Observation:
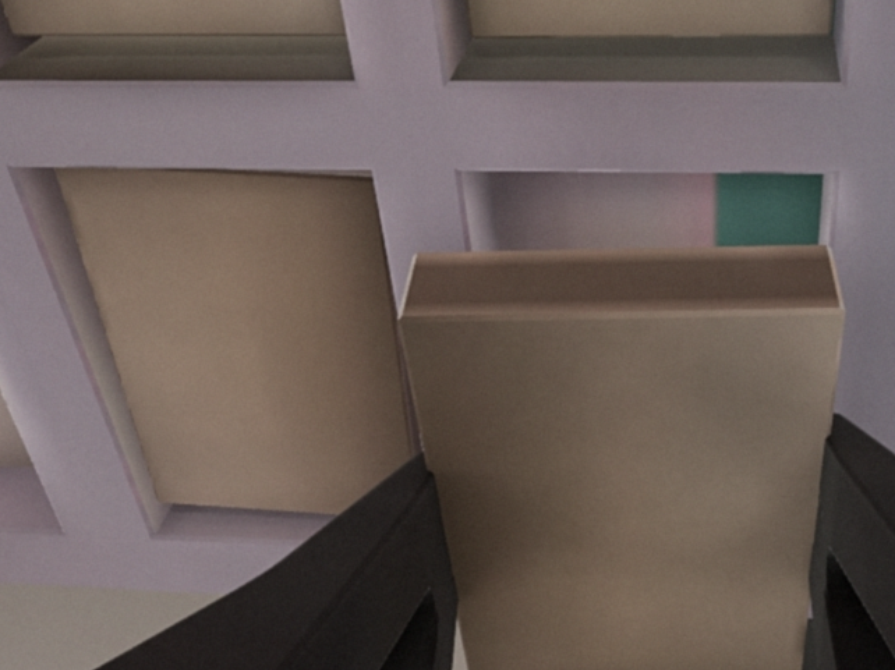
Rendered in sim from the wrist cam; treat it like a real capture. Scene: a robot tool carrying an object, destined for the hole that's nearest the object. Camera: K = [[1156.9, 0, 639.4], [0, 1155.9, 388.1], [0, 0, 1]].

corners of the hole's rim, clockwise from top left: (457, 170), (836, 172), (806, 559), (508, 550)
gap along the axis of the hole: 19.1 mm
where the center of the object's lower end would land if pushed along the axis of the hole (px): (642, 349)
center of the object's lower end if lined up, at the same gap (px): (639, 492)

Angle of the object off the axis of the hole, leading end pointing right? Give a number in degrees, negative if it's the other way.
-5

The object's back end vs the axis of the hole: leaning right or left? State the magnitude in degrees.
right, 5°

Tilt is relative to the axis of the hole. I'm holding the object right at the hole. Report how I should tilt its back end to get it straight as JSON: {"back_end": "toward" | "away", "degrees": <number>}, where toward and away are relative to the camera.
{"back_end": "toward", "degrees": 4}

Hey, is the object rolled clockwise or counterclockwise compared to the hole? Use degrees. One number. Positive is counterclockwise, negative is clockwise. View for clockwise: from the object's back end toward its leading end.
-1

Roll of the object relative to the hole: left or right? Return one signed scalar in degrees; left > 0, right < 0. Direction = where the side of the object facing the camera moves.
-1

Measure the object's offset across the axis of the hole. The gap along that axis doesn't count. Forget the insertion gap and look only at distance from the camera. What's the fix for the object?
Move it away from the camera.

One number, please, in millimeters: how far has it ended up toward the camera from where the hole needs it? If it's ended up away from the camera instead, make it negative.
+5.2 mm

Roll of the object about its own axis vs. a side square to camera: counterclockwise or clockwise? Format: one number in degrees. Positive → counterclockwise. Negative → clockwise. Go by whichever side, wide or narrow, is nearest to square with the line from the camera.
+2
